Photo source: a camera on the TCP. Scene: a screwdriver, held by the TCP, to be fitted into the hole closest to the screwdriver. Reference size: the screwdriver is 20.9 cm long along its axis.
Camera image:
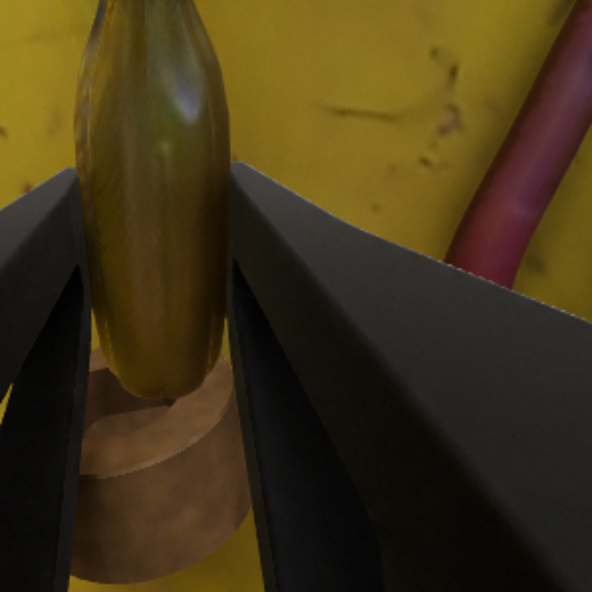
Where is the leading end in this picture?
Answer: (164, 376)
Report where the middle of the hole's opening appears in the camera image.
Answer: (118, 394)
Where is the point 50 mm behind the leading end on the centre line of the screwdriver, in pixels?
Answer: (141, 52)
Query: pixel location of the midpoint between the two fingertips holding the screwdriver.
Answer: (155, 203)
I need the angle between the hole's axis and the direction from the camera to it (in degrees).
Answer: 60 degrees
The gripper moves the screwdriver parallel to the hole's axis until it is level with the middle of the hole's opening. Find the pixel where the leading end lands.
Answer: (172, 407)
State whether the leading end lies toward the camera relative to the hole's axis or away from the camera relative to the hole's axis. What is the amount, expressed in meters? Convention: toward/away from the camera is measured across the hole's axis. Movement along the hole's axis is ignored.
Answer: toward, 0.0085 m
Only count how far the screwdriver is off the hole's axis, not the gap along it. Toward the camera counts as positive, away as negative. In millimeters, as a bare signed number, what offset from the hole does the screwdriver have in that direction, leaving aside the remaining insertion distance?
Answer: 8.5
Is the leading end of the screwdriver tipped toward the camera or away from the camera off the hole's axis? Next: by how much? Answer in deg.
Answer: away, 11 degrees
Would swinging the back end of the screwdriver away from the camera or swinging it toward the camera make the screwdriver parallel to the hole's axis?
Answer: away
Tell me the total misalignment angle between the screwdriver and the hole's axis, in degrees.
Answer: 14 degrees
